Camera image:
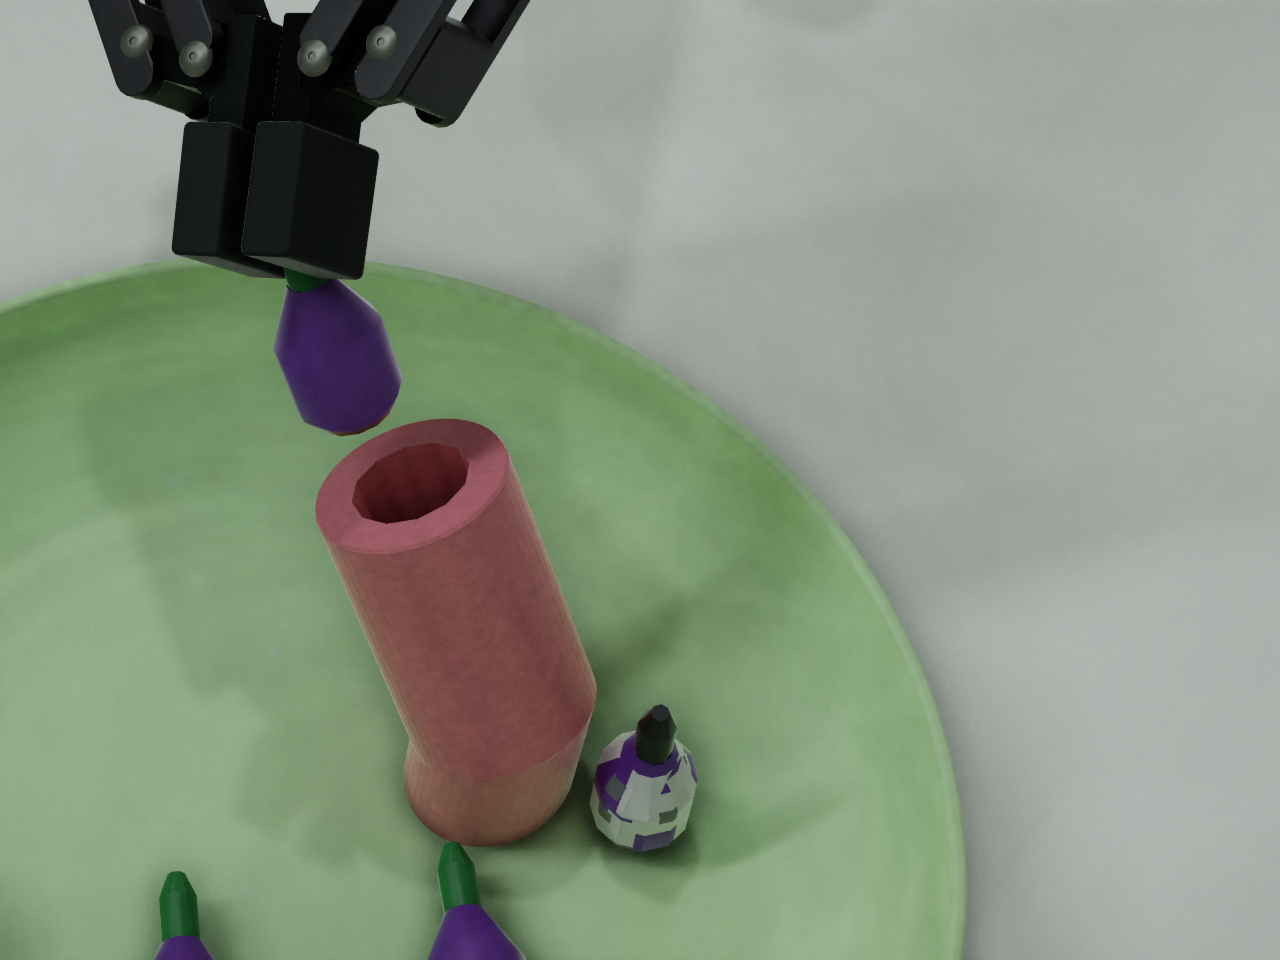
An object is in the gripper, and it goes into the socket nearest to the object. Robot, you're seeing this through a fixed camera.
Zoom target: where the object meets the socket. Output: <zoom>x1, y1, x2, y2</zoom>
<zoom>270, 200, 610, 540</zoom>
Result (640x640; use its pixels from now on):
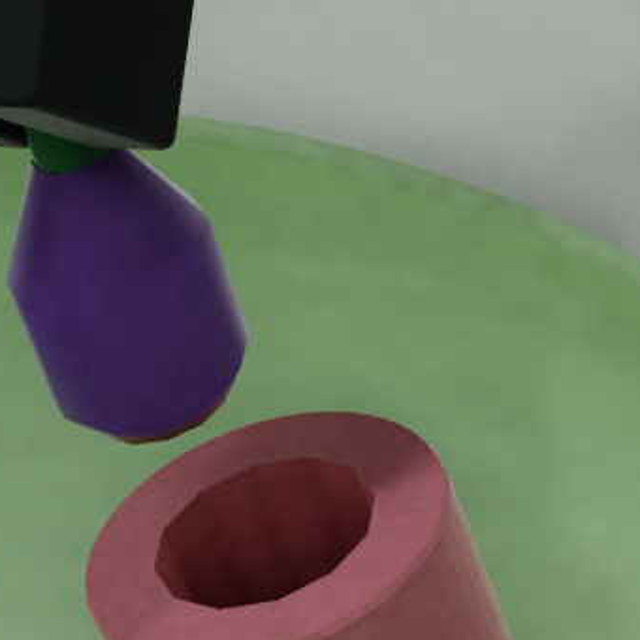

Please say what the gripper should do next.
Tilt the object's back end 2° left, pivoting on its leading end. Shift the object 3 mm right and 2 mm closer to the camera. Then push it straight in.
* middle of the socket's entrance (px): [264, 532]
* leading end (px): [161, 400]
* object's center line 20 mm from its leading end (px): [82, 183]
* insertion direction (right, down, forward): [0.27, 0.76, 0.60]
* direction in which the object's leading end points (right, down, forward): [0.24, 0.77, 0.59]
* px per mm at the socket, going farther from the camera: 7.7
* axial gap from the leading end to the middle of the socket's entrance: 13 mm
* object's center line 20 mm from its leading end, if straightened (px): [73, 187]
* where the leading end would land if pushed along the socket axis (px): [216, 533]
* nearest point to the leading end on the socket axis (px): [210, 398]
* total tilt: 2°
